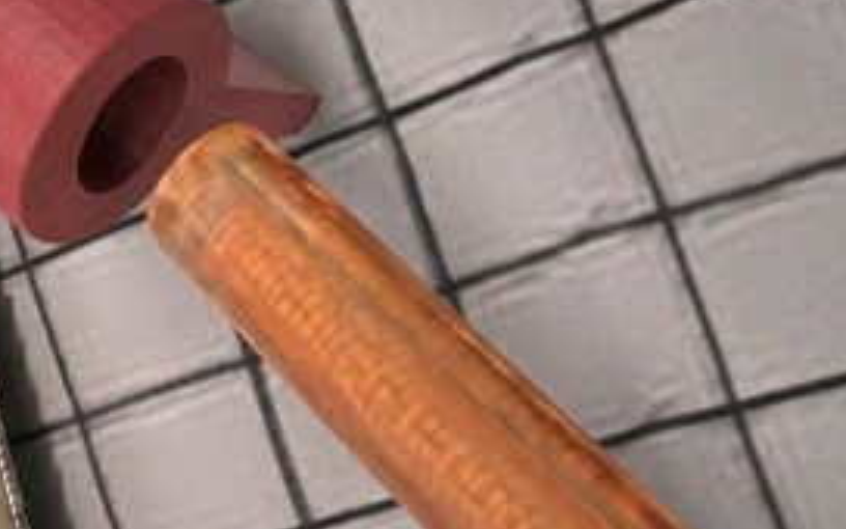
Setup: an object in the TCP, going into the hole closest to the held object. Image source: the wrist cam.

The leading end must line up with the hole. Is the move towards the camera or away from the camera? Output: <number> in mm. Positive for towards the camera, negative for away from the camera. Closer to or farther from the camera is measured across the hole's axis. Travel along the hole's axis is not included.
0.0
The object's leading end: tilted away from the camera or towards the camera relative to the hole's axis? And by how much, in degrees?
Away, 5°
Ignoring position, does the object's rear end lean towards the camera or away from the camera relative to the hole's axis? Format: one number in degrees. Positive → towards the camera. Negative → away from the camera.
5
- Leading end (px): [200, 180]
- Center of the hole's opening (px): [133, 126]
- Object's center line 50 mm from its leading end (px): [417, 392]
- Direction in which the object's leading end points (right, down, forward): [-0.67, -0.60, 0.44]
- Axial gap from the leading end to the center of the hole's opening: 15.5 mm
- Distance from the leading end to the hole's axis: 0.1 mm
